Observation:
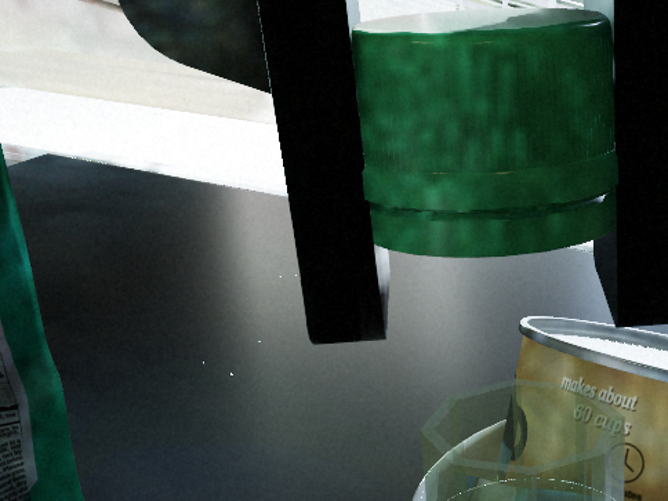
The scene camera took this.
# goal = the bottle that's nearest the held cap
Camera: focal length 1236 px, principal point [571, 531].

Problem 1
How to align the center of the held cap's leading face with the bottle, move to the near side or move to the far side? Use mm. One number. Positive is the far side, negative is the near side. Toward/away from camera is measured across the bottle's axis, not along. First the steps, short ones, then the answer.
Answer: Leading end at [492, 224], bottle at [523, 423]
Gap along the axis ≈ 19.1 mm
Pushed straight on, it lands at [502, 401]
Its miss has a component of 23.2 px to the far side
Scale that way ≈ 4.46 px/mm
Offset = 23.2 / 4.46 = 5.2 mm
Answer: -5.2
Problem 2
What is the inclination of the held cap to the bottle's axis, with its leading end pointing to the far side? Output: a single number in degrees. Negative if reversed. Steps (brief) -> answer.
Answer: Leading end at [492, 224]
10 mm back along its center line: [485, 116]
If it were straight, that would be at [487, 119]
The difference has a component of 2.8 px to the far side
At about 2.82 px/mm, that's 2.8 / 2.82 = 1.0 mm
Its upper end leans asin(1.0 / 10) = 6° that way, so its leading end points to the near side
Answer: -6
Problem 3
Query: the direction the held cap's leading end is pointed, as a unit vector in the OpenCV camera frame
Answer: [0.04, 0.89, 0.46]
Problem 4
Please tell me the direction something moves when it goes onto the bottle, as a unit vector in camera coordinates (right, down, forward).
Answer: [0.02, 0.84, 0.54]
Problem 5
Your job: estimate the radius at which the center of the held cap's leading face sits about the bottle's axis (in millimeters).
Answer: 5.6 mm
